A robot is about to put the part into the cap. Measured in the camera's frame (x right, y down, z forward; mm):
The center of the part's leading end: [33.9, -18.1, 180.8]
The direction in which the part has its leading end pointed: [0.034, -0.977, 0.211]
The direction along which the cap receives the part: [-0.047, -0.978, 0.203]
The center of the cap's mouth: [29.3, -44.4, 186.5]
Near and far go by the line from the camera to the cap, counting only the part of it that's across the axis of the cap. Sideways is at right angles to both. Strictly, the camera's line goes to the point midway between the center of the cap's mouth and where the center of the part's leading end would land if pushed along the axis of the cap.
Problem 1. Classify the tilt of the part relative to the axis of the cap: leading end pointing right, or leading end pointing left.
Right
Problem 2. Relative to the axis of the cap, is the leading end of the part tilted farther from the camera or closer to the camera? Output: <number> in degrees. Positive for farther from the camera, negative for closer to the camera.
1
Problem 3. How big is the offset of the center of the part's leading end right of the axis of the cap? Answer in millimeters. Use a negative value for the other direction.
3
